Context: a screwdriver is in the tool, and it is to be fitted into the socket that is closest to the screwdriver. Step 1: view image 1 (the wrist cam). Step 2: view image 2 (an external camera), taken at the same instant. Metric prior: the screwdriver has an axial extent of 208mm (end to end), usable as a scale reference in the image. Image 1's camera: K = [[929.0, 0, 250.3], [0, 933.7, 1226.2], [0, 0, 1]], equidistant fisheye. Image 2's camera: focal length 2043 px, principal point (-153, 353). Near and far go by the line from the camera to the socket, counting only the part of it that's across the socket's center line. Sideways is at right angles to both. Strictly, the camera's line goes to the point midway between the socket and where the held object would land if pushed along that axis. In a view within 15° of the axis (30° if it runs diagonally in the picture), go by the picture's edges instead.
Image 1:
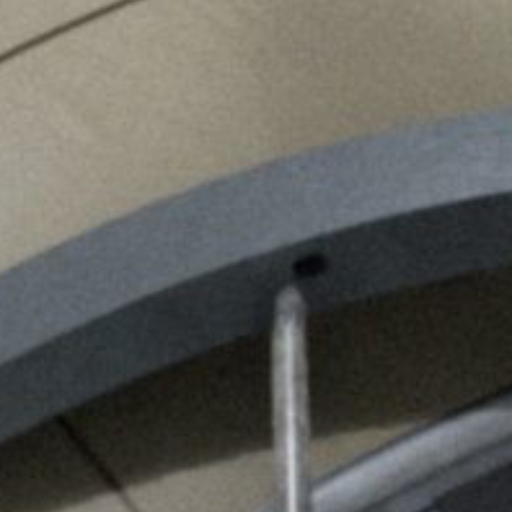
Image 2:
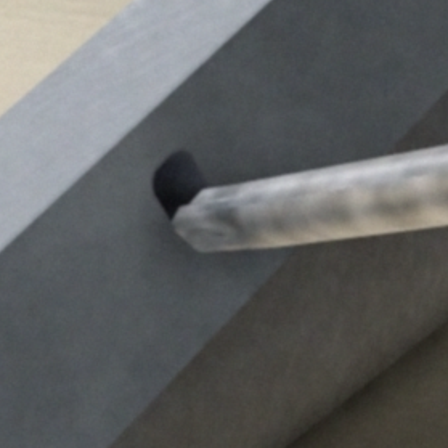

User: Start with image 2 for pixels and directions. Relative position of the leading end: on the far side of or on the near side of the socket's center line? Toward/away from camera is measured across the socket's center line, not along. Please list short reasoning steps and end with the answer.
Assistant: Image 2: leading end at (177, 224), socket at (180, 187)
Image 1: leading end at (290, 286), socket at (310, 266)
Let g be the gap along the axis, d the offset away from image 2's camera, and s the offset downward in image 2
s ≈ 3.3 mm
In image 2 it looks -0.8 mm out along the axis: 0.7 g + 0.71 d - 0.01 s = -0.8
In image 1 it looks -5.0 mm across the axis (right is positive): 0.86 d - 0.52 s = -5.0
Solving: g = 2.8 mm, d = -3.8 mm
=> near side
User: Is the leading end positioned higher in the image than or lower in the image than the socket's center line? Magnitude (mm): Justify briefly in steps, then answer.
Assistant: Leading end at (177, 224), socket at (180, 187)
Gap along the axis ≈ 2.7 mm
Pushed straight in, it lands at (156, 228)
Its miss has a component of 35.9 px toward the bottom of the picture
Scale that way ≈ 11.01 px/mm
Offset = 35.9 / 11.01 = 3.3 mm
=> 3.3 mm lower
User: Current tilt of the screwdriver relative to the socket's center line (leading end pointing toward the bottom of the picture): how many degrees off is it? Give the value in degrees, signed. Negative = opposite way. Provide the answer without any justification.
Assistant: 0
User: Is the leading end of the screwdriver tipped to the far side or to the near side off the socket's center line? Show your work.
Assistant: If it were straight, the screwdriver would be seen about 44° from end-on
It's seen about 29° from end-on
Its rear end leans 44 - 29 = 15° to the near side, so its leading end points to the far side
=> far side
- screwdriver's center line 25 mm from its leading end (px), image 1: (292, 368)
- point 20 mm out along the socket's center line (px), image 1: (344, 329)
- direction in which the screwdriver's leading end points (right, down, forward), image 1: [0.01, -1.00, -0.09]
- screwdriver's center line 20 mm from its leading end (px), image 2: (300, 205)
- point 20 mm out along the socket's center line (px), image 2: (348, 154)
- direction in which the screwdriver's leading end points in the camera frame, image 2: [-0.34, 0.02, 0.94]
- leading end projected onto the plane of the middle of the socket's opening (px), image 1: (286, 278)
